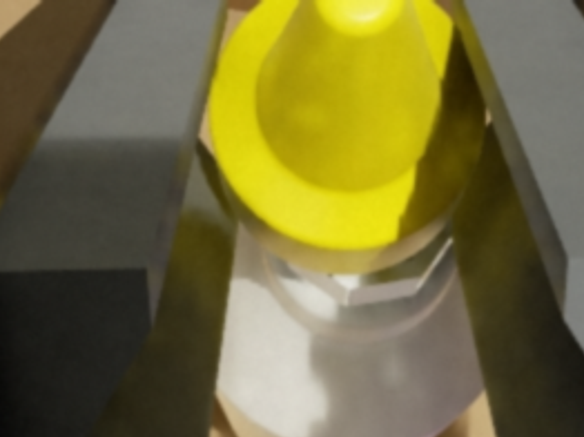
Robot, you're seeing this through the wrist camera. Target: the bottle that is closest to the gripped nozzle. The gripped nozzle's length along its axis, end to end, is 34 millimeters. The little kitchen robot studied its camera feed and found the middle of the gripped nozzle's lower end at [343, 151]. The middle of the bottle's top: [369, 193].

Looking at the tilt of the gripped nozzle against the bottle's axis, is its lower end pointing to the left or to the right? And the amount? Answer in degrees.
0°
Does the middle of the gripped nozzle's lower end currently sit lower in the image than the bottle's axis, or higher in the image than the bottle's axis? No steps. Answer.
higher
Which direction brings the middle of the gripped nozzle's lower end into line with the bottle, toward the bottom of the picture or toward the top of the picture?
down
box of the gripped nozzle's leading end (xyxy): [217, 25, 469, 277]
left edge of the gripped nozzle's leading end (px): [216, 150]
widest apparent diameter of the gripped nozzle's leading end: 253 px
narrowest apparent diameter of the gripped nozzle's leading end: 250 px
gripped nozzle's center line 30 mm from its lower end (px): [357, 11]
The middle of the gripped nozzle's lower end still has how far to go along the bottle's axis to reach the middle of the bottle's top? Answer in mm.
Can't tell exactly when looking along the axis: roughly 0 to 6 mm. A side view would help.
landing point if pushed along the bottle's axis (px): [343, 152]
